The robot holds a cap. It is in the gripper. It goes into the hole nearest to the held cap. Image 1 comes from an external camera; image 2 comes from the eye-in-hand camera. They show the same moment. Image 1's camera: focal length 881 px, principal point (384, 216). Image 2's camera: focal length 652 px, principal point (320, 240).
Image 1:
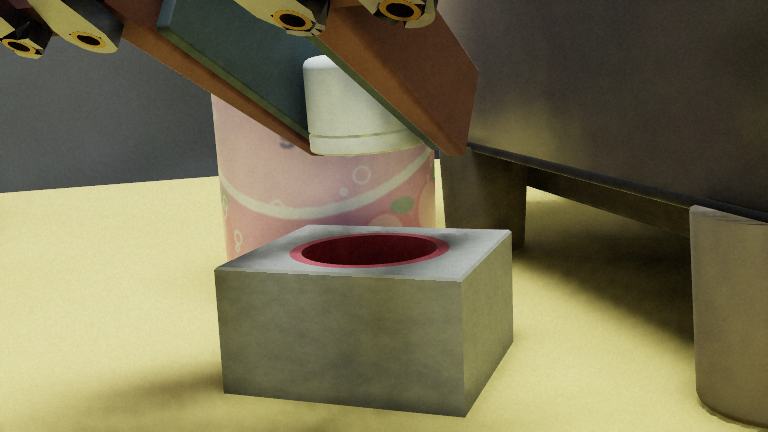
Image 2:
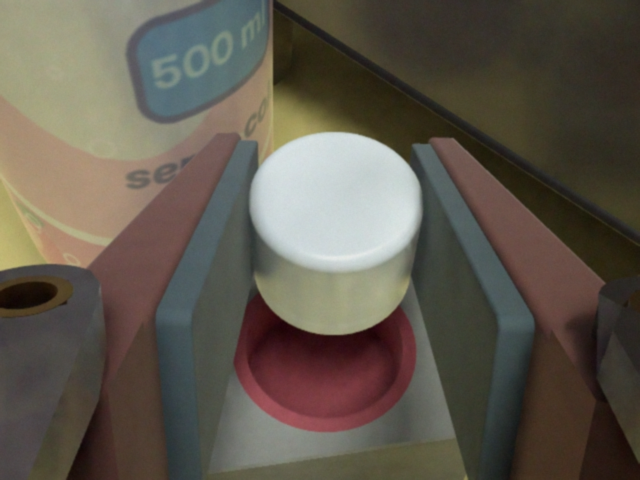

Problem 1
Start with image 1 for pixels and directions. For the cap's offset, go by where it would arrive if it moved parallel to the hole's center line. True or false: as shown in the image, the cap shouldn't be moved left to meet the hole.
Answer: False

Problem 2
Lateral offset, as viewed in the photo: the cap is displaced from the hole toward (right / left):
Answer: Right

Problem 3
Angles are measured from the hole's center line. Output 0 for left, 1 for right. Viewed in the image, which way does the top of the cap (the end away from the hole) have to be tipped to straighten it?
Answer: 1

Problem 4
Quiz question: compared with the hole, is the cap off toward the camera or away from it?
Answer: Away from it

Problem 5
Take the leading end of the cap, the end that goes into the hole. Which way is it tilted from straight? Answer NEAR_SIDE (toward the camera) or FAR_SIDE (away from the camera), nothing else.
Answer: FAR_SIDE

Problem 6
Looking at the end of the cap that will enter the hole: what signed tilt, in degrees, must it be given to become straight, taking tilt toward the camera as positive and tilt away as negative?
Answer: 3.2°

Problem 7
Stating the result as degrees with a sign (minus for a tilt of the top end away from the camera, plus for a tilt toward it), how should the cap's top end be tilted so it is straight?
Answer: -3.2°
